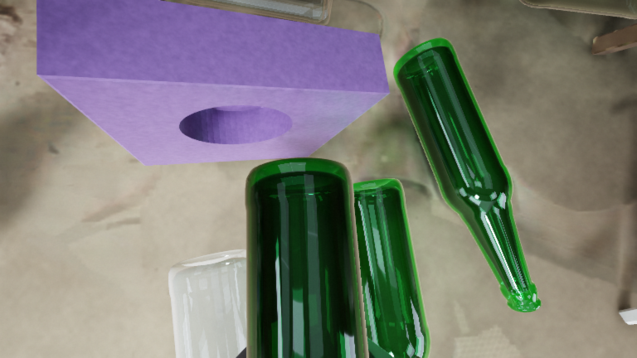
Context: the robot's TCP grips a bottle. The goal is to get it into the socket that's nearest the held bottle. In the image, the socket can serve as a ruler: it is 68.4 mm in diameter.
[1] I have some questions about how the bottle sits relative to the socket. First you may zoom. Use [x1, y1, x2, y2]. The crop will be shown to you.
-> [90, 8, 440, 358]
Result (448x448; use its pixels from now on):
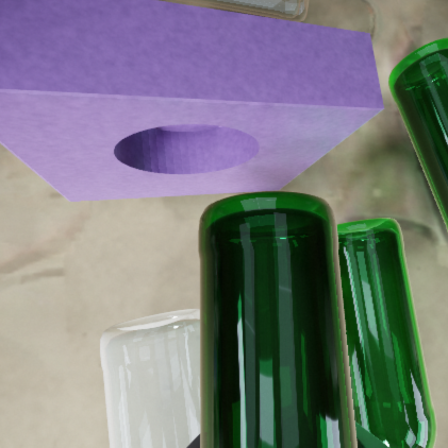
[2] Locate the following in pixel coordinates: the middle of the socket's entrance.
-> (191, 153)
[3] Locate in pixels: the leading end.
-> (267, 207)
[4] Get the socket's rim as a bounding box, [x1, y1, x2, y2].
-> [113, 124, 259, 174]
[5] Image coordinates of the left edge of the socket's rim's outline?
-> (118, 159)
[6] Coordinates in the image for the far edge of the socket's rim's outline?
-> (199, 173)
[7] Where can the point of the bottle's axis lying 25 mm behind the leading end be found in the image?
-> (270, 258)
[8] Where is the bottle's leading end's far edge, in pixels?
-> (263, 221)
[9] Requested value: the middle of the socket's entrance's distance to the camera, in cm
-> 17.5 cm
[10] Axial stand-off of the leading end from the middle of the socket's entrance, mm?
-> 32 mm
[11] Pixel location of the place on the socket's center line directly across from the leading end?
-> (198, 216)
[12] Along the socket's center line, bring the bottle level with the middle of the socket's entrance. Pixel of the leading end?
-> (259, 146)
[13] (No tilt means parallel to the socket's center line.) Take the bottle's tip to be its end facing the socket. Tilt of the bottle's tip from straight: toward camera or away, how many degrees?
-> Away, 5°
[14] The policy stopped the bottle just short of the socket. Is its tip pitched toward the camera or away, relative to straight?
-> Its tip is pitched away from the camera.
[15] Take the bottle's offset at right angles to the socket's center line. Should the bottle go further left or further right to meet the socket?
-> left
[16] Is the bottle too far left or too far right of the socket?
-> right
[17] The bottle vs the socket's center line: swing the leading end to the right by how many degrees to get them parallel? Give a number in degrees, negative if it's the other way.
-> -5
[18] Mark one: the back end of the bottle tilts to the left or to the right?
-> left
